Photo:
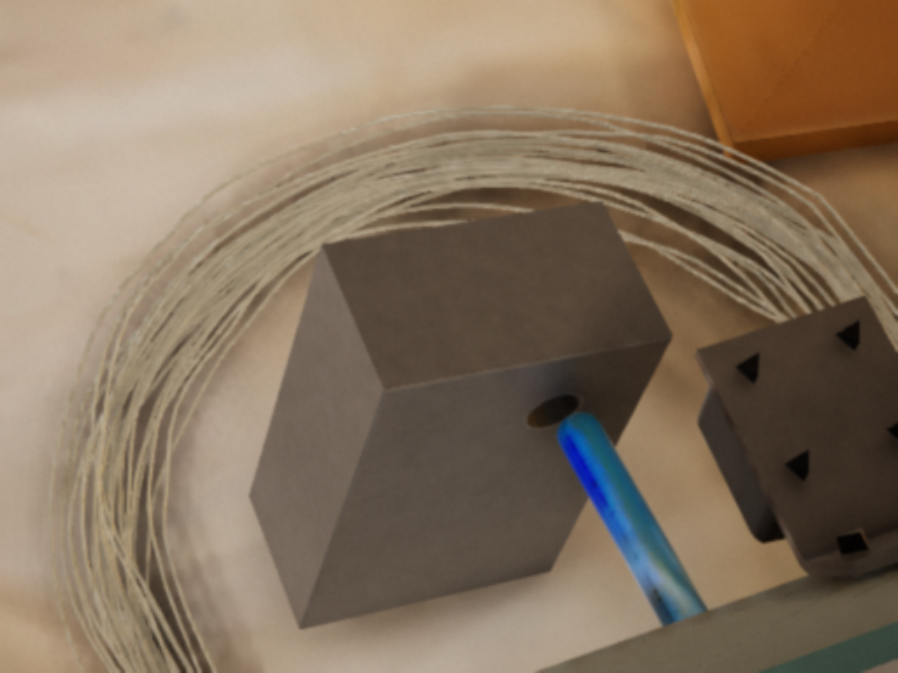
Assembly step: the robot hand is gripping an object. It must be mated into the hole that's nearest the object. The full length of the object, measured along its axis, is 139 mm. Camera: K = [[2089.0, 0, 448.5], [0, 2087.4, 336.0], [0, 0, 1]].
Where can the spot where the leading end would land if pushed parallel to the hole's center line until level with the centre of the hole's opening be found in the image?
(566, 407)
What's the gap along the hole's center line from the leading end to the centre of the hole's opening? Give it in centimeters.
0.3 cm
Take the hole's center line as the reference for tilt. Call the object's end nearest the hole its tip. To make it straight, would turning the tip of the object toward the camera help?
Yes
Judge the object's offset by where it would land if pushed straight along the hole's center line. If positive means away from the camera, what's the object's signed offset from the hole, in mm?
+1 mm
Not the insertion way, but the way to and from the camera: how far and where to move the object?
1 mm closer to the camera
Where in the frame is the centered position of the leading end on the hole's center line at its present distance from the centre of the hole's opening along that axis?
(560, 425)
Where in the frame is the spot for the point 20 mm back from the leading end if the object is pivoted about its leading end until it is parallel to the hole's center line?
(613, 505)
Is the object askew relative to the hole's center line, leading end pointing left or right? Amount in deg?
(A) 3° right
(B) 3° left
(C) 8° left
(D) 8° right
B
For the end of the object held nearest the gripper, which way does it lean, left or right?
right
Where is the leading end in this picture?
(573, 421)
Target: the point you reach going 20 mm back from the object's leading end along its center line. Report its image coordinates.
(615, 496)
